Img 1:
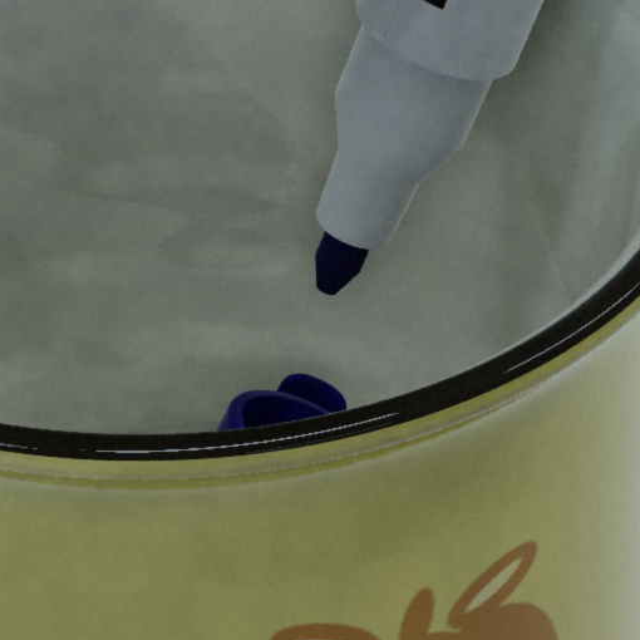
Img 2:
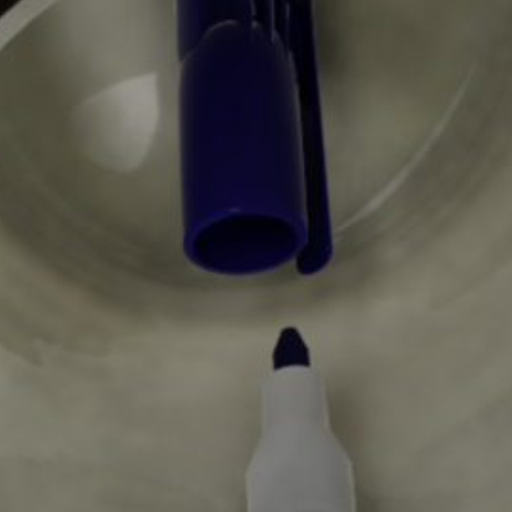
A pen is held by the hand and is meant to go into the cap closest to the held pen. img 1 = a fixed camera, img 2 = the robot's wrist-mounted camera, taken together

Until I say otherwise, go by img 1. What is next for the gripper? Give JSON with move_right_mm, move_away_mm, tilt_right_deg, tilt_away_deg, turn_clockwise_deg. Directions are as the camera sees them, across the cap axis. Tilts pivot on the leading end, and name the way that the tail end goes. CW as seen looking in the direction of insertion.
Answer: {"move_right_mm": 5.1, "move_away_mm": -1.8, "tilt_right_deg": 5, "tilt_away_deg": 4, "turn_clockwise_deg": 0}
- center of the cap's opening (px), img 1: (306,440)
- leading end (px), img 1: (324,293)
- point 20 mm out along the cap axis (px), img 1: (403,267)
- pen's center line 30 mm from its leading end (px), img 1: (441,17)
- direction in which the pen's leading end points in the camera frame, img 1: [-0.32, 0.80, 0.50]
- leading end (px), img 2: (288,328)
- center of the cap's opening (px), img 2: (245,243)
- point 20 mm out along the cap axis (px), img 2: (253,393)
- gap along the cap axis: 13.1 mm
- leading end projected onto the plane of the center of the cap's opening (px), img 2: (283,229)
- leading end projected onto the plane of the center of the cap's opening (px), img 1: (262,406)
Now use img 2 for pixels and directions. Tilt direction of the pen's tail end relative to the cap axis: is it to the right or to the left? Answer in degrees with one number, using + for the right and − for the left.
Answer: 0
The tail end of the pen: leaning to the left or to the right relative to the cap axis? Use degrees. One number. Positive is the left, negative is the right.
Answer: 0
